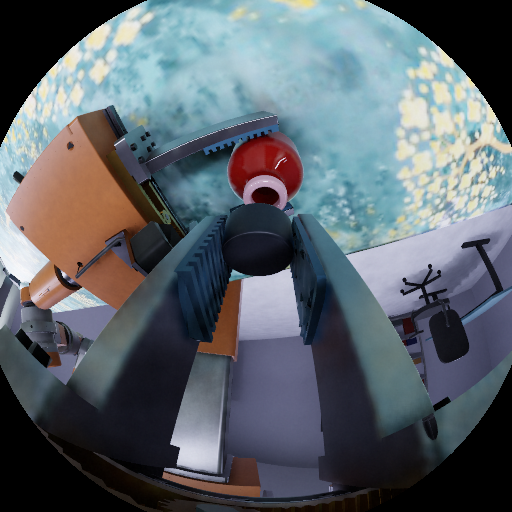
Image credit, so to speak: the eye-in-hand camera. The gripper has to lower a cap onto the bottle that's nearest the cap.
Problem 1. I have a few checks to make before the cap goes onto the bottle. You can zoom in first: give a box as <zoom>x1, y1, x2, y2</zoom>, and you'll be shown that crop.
<zoom>200, 150, 330, 280</zoom>
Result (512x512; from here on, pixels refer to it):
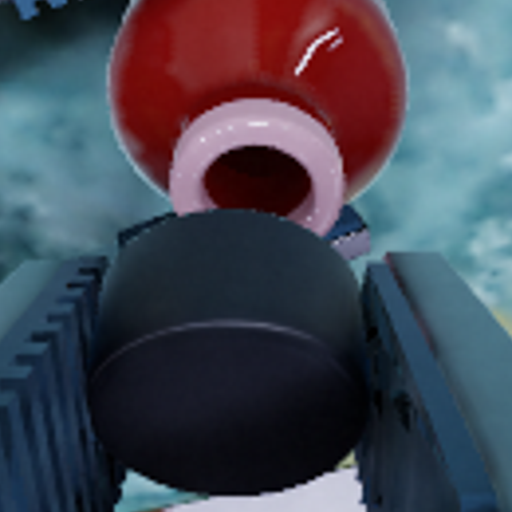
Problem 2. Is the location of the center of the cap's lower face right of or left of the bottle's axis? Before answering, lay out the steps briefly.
Leading end at (231, 313), bottle at (255, 197)
Gap along the axis ≈ 23.6 mm
Pushed straight on, it lands at (237, 176)
Its miss has a component of 19.0 px left
Scale that way ≈ 8.2 px/mm
Offset = 19.0 / 8.2 = 2.3 mm
=> left
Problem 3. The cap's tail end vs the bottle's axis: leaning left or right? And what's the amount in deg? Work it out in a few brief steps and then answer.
Leading end at (231, 313)
10 mm back along its center line: (227, 390)
If it were straight, that would be at (227, 392)
The difference has a component of 0.1 px right
At about 11.16 px/mm, that's 0.1 / 11.16 = 0.0 mm
Its tail end leans asin(0.0 / 10) = 0° that way
=> 0°
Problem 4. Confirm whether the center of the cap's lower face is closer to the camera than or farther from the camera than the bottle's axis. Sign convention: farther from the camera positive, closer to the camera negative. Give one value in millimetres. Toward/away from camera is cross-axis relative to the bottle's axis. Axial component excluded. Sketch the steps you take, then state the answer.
Leading end at (231, 313), bottle at (255, 197)
Gap along the axis ≈ 23.6 mm
Pushed straight on, it lands at (237, 176)
Its miss has a component of 20.0 px closer to the camera
Scale that way ≈ 6.59 px/mm
Offset = 20.0 / 6.59 = 3.0 mm
=> -3.0
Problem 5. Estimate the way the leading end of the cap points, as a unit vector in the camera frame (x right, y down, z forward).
[0.04, -0.78, 0.62]
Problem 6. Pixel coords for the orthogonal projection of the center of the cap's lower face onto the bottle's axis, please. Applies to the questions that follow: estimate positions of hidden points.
(253, 335)
